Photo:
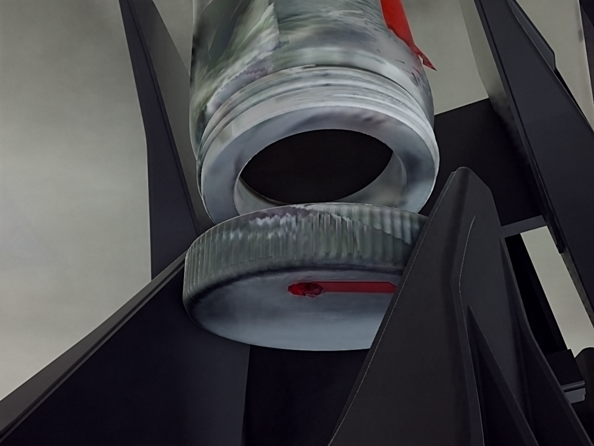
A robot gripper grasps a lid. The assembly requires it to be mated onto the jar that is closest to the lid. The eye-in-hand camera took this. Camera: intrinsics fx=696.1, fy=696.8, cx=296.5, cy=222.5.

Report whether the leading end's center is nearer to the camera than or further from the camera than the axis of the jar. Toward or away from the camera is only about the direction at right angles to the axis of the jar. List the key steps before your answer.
Leading end at [327, 262], jar at [320, 191]
Gap along the axis ≈ 11.5 mm
Pushed straight on, it lands at [320, 214]
Its miss has a component of 22.4 px further from the camera
Scale that way ≈ 3.25 px/mm
Offset = 22.4 / 3.25 = 6.9 mm
Answer: further
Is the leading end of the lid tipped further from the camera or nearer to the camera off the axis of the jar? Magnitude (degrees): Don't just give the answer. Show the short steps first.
Leading end at [327, 262]
10 mm back along its center line: [328, 313]
If it were straight, that would be at [334, 308]
The difference has a component of 6.2 px further from the camera
At about 2.81 px/mm, that's 6.2 / 2.81 = 2.2 mm
Its back end leans asin(2.2 / 10) = 13° that way, so its leading end points nearer to the camera
Answer: nearer, 13°
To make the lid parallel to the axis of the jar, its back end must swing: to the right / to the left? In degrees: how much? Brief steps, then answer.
Leading end at [327, 262]
10 mm back along its center line: [328, 313]
If it were straight, that would be at [334, 308]
The difference has a component of 6.7 px to the left
At about 5.54 px/mm, that's 6.7 / 5.54 = 1.2 mm
Its back end leans asin(1.2 / 10) = 7° that way, so its leading end points to the right
Answer: right, 7°
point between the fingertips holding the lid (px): [336, 208]
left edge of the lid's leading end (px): [189, 267]
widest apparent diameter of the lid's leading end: 284 px
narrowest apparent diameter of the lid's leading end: 105 px
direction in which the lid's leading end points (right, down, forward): [0.00, -0.91, 0.41]
